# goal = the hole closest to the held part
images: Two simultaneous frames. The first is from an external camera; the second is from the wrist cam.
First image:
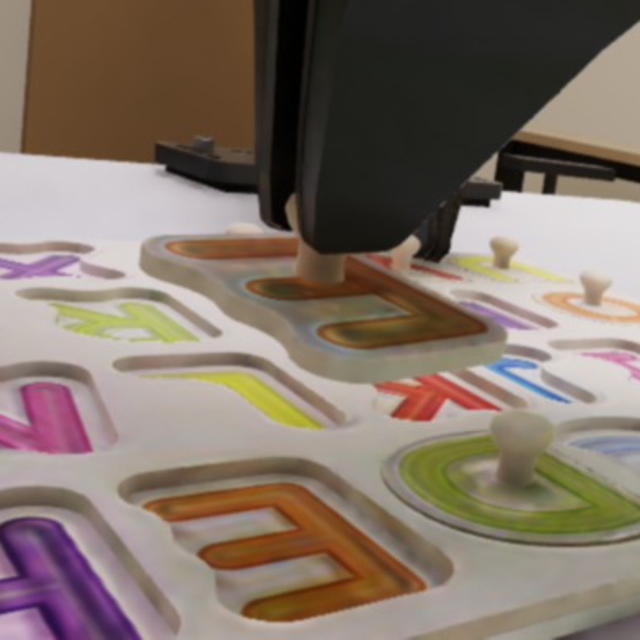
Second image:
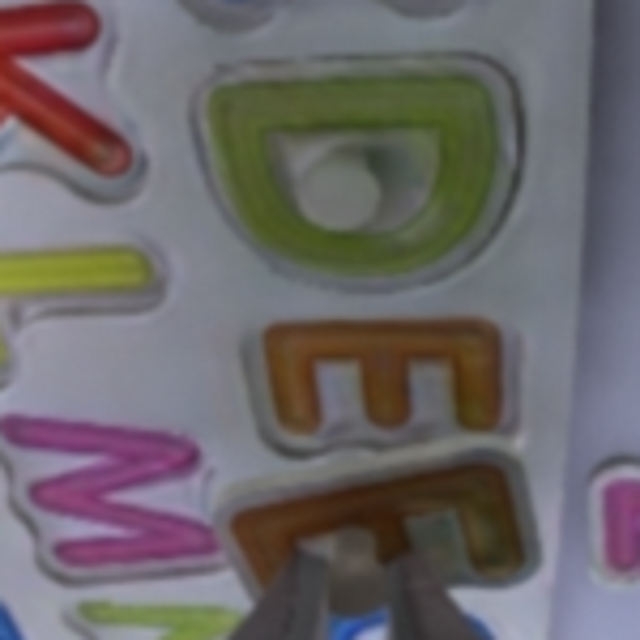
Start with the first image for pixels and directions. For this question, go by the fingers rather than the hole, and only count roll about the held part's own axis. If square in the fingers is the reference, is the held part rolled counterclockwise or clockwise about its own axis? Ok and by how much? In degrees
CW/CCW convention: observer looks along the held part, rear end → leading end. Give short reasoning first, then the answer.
Across its leading end, its midline runs from (215, 318) to (408, 299)
Square in the fingers, that would run from (200, 306) to (425, 310)
So it's rolled about 15° counterclockwise
=> 15° counterclockwise

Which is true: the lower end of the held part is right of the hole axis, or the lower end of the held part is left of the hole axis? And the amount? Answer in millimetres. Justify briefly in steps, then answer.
Leading end at (321, 308), hole at (283, 524)
Gap along the axis ≈ 31.1 mm
Pushed straight in, it lands at (292, 530)
Its miss has a component of 9.8 px right
Scale that way ≈ 7.58 px/mm
Offset = 9.8 / 7.58 = 1.3 mm
=> 1.3 mm right

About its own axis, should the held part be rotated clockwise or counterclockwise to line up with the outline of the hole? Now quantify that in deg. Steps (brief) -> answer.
Across its leading end, its midline runs from (215, 318) to (408, 299)
Matched to the hole, that would run from (205, 311) to (418, 305)
So it's rolled about 9° counterclockwise
=> 9° clockwise

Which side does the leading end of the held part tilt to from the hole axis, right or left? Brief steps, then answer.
Leading end at (321, 308)
10 mm back along its center line: (334, 234)
If it were straight, that would be at (330, 232)
The difference has a component of 3.7 px right
At about 8.03 px/mm, that's 3.7 / 8.03 = 0.5 mm
Its rear end leans asin(0.5 / 10) = 3° that way, so its leading end points left
=> Left

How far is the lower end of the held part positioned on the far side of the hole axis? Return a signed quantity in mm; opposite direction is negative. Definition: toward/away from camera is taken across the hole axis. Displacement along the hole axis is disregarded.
-1.5

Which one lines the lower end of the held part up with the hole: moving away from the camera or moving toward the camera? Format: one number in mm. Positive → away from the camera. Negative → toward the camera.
1.5

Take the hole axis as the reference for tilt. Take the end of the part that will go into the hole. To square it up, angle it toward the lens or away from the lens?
Toward the lens

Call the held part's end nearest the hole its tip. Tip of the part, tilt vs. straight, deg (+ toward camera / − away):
-5°
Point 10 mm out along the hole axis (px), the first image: (292, 455)
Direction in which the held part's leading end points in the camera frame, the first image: [-0.23, 0.94, 0.25]
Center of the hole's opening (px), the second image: (383, 390)
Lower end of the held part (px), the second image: (381, 529)
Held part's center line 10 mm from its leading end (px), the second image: (383, 583)
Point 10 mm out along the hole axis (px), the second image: (378, 432)
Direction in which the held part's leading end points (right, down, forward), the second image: [0.01, -0.73, 0.69]
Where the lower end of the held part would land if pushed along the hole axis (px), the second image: (394, 389)
